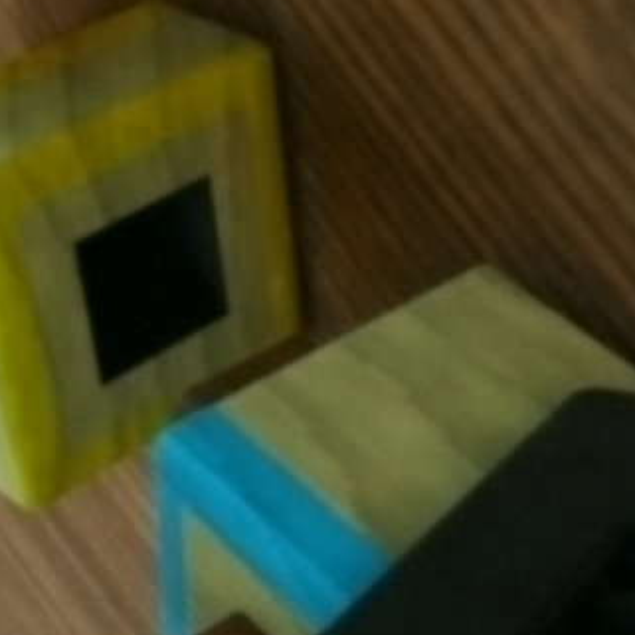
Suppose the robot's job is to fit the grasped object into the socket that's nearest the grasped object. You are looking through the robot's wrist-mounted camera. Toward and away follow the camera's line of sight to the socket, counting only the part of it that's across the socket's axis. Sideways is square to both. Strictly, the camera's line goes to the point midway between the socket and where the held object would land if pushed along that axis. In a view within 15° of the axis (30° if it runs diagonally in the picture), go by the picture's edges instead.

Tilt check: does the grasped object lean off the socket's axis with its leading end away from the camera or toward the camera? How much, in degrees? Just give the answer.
4° toward

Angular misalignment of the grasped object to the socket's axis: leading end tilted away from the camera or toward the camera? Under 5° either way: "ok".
ok

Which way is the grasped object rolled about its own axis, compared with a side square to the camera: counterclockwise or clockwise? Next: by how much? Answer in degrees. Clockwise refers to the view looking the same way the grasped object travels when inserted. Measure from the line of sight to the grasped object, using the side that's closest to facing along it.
33° clockwise

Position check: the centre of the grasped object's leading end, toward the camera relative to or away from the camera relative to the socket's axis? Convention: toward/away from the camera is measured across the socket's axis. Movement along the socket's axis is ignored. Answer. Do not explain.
away

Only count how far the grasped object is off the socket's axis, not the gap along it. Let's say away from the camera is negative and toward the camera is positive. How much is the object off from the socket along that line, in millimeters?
-4.7 mm
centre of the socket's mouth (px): (156, 280)
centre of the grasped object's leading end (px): (232, 413)
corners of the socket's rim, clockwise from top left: (72, 242), (210, 172), (230, 314), (101, 389)
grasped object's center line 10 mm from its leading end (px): (311, 482)
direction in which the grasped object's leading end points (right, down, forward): [-0.68, -0.50, 0.53]
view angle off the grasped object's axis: 54°
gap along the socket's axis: 10.3 mm
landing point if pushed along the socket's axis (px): (151, 367)
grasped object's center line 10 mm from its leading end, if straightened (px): (317, 462)
